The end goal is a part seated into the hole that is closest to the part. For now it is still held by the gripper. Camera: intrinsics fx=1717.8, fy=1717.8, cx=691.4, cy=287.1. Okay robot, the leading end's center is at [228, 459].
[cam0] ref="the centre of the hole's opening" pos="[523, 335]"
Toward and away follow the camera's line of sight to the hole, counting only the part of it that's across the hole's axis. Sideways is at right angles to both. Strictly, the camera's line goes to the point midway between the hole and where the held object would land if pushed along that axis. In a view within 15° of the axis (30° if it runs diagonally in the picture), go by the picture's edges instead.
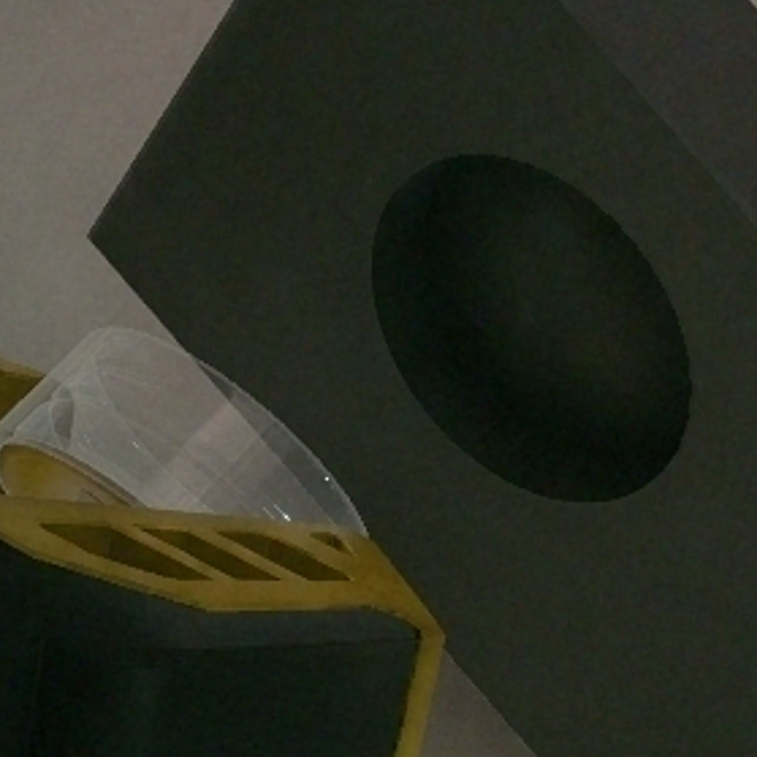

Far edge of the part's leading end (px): [179, 487]
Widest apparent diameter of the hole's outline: 388 px
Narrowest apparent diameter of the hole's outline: 266 px
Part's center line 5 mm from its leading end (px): [196, 493]
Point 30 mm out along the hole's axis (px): [328, 486]
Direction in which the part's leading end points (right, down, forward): [0.52, -0.67, 0.53]
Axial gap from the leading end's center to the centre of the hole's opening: 16.0 mm
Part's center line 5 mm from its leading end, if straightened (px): [194, 482]
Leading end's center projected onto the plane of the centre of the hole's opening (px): [328, 388]
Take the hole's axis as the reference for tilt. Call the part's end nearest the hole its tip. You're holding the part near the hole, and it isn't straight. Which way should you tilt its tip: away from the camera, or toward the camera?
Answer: away
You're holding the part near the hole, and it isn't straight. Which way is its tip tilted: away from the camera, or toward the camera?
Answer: toward
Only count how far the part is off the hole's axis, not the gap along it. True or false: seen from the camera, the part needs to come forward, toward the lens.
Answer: True
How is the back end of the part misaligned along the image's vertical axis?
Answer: Tilted down
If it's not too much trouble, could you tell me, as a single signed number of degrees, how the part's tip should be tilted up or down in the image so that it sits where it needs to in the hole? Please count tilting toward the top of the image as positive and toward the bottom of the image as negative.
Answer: -11.3°
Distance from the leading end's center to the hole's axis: 32.1 mm
